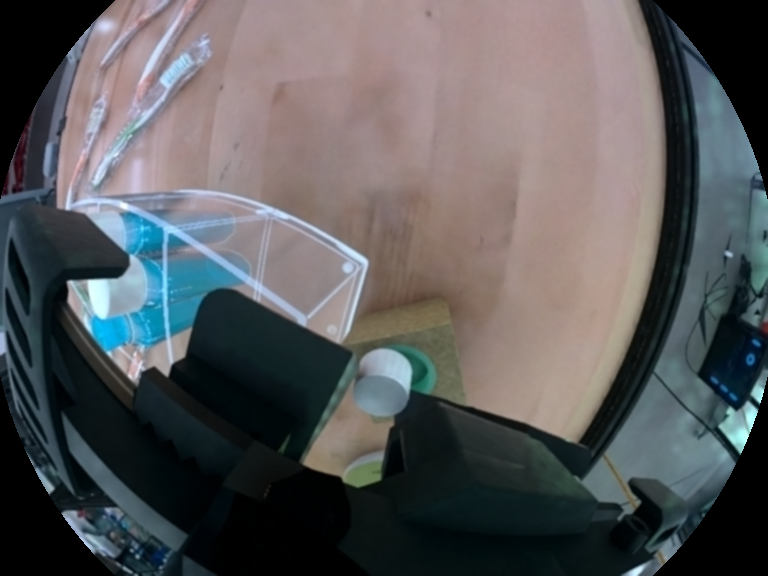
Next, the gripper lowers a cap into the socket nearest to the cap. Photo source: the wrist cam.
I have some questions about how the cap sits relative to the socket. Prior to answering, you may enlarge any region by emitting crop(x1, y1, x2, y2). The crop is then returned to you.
crop(320, 290, 480, 450)
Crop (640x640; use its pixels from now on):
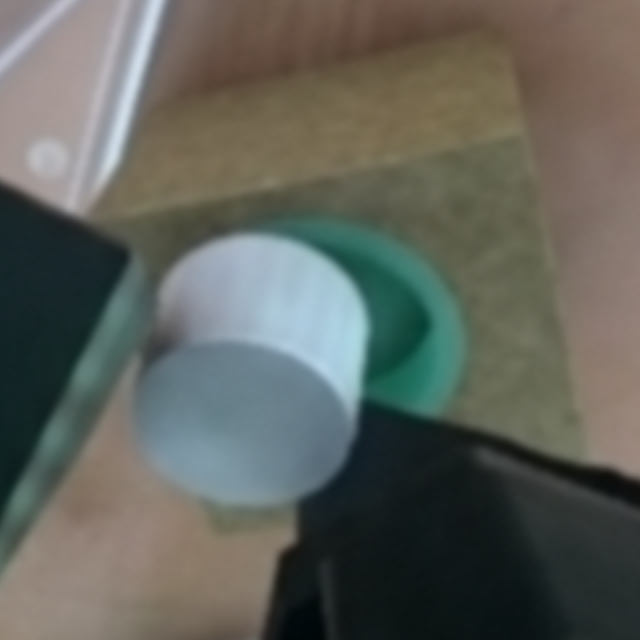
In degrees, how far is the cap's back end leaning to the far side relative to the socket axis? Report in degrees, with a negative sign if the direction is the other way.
+1
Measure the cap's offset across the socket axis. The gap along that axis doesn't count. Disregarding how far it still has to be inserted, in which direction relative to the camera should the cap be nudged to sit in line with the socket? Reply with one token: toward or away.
away
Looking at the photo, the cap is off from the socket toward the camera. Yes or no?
Yes
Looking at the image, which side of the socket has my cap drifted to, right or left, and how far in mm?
Left, 6.4 mm
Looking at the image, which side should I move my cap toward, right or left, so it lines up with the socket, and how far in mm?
Right, 6.4 mm
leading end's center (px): [261, 322]
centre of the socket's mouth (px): [313, 348]
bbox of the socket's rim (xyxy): [192, 243, 437, 441]
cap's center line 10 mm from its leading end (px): [249, 378]
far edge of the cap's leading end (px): [246, 400]
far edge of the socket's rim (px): [293, 439]
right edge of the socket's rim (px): [434, 370]
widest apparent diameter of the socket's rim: 246 px
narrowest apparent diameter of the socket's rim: 197 px
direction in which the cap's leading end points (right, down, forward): [0.12, -0.31, 0.94]
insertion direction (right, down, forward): [0.14, -0.28, 0.95]
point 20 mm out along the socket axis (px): [294, 459]
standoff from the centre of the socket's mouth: 4.7 mm
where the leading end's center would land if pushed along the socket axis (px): [267, 300]
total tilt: 2 deg
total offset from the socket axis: 8.4 mm
